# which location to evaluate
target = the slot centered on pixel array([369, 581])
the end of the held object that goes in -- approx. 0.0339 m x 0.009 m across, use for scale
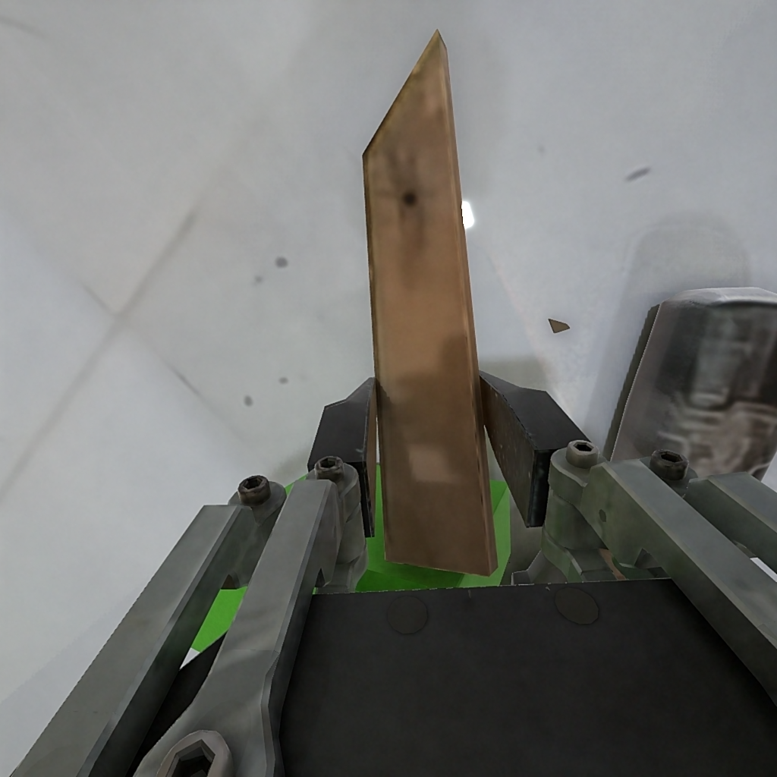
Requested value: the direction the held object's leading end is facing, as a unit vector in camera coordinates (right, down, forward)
[0.06, 0.99, -0.15]
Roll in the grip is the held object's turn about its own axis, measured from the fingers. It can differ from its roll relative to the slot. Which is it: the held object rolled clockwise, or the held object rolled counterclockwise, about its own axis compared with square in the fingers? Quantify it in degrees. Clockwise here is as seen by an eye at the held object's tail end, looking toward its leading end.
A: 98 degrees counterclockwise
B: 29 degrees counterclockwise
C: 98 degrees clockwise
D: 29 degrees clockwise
D
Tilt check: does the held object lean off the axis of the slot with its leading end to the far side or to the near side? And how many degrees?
near side, 20 degrees
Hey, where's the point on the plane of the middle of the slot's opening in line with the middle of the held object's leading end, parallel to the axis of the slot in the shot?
(440, 581)
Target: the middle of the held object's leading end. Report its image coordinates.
(439, 566)
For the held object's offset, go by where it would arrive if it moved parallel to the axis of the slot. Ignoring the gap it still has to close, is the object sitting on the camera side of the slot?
Yes
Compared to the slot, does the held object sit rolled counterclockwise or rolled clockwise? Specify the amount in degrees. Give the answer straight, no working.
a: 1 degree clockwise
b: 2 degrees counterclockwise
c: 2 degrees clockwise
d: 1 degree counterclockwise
c
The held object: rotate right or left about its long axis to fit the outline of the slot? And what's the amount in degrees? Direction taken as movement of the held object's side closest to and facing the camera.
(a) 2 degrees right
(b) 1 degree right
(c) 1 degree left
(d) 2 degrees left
a
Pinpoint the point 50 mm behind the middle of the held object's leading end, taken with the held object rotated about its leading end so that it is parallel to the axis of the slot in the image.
(430, 408)
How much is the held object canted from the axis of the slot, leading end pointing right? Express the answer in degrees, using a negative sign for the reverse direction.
-1
